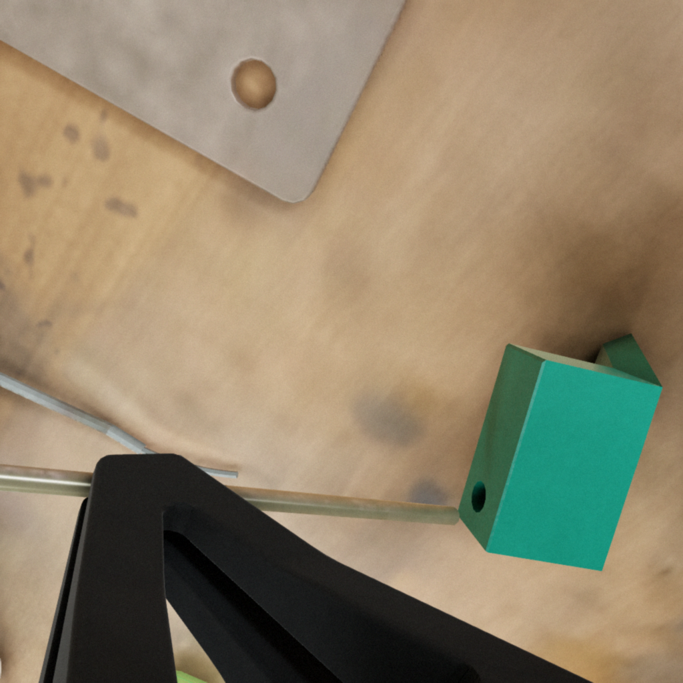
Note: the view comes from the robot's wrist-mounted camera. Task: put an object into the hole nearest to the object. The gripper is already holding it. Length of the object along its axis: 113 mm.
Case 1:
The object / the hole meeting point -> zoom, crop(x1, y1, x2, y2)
crop(330, 430, 520, 620)
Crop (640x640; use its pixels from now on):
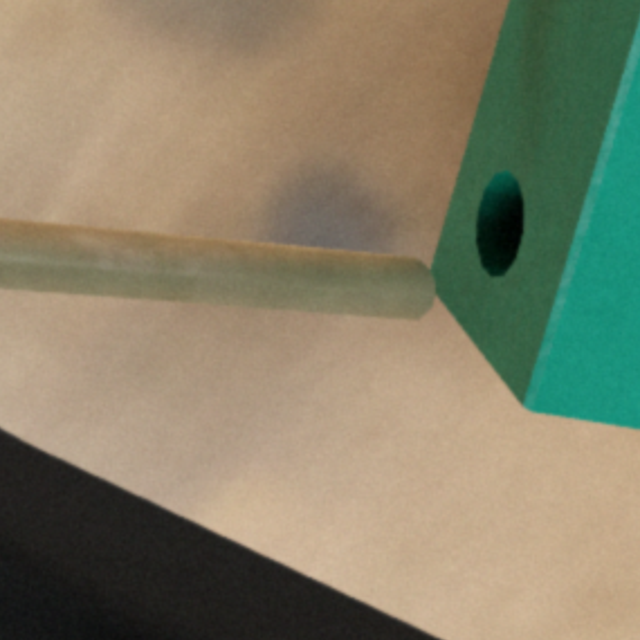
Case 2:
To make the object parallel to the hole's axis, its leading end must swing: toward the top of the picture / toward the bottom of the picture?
Down
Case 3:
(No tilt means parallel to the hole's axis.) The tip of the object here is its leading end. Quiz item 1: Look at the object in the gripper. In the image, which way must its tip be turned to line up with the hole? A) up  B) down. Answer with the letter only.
B
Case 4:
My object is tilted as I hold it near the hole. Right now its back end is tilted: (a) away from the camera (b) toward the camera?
b
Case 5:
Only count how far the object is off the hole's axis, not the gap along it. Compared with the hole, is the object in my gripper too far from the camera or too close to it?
It's too close to the camera.
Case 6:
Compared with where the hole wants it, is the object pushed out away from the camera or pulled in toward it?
Pulled in
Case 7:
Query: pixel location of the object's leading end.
(419, 289)
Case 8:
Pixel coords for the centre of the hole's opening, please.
(499, 223)
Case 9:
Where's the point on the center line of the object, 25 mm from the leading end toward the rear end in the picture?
(99, 261)
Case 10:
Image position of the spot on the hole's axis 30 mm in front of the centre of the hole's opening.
(76, 146)
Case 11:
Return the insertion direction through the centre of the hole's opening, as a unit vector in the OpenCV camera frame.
[0.95, 0.22, 0.21]
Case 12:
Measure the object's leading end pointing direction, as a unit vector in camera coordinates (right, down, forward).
[0.85, 0.20, 0.49]
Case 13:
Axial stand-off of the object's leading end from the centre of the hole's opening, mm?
6 mm
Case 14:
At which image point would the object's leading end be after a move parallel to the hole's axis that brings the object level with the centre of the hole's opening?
(506, 304)
